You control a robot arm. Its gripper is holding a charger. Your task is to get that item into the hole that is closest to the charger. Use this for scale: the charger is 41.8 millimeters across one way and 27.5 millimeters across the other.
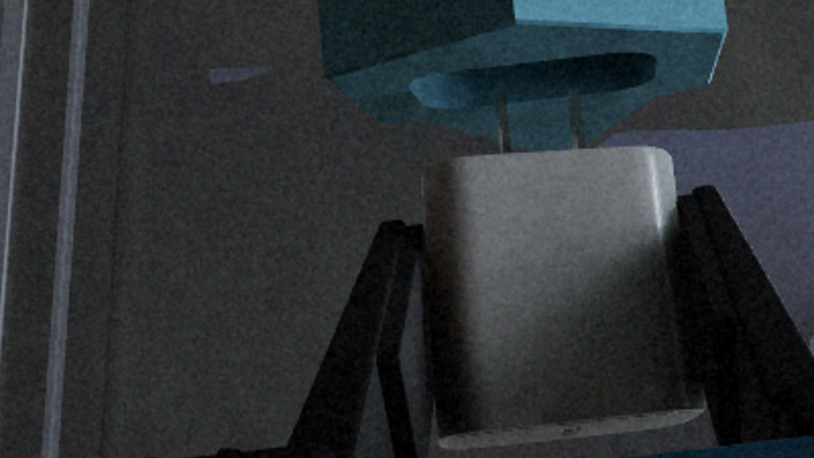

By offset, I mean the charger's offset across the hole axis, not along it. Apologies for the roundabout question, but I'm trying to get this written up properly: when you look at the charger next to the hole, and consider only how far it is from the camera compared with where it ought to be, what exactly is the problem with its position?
It's too close to the camera
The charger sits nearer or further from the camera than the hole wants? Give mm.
Nearer, 5.7 mm.
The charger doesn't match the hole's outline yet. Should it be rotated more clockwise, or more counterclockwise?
It should be rotated more counterclockwise.
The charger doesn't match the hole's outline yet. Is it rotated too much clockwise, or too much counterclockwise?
It's rotated too much clockwise.
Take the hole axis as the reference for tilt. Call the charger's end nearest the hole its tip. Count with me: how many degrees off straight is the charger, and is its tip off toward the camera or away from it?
9.1 degrees, away from the camera.
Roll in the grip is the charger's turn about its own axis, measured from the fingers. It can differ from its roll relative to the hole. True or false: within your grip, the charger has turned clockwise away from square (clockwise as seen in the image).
True
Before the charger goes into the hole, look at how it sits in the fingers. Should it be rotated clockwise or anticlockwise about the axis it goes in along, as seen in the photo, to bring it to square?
It should be rotated anticlockwise.
